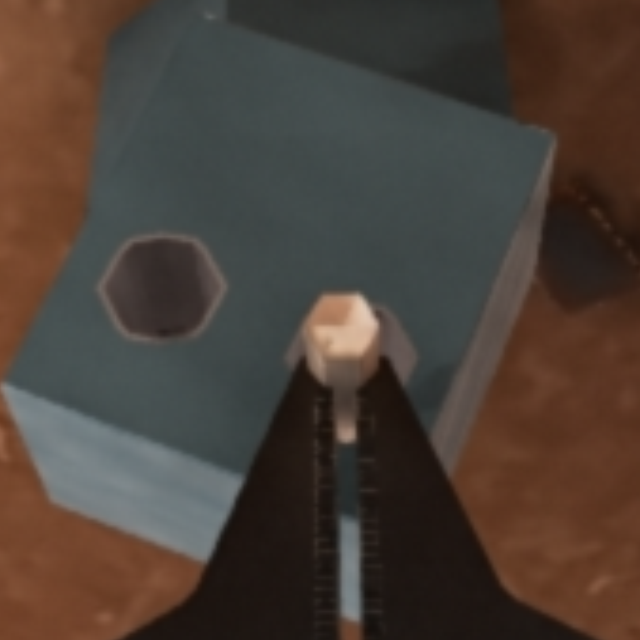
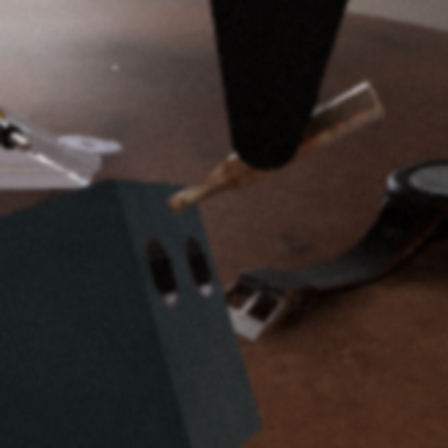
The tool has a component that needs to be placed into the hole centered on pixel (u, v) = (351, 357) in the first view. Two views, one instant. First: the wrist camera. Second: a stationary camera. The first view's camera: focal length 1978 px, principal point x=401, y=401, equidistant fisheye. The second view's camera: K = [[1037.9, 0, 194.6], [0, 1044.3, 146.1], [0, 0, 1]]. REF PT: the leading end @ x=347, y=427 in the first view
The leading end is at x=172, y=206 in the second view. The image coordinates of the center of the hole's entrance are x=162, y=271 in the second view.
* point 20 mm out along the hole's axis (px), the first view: x=348, y=240
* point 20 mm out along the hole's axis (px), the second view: x=309, y=225
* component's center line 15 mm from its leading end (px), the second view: x=275, y=151
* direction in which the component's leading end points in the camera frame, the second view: [-0.84, 0.46, 0.29]
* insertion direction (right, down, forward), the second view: [-0.91, 0.32, 0.26]
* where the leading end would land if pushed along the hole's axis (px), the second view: x=139, y=217
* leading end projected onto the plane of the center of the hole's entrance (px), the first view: x=348, y=449

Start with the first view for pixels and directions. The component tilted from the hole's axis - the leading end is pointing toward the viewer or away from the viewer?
away

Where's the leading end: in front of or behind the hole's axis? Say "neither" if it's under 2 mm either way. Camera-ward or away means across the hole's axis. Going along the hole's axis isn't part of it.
in front
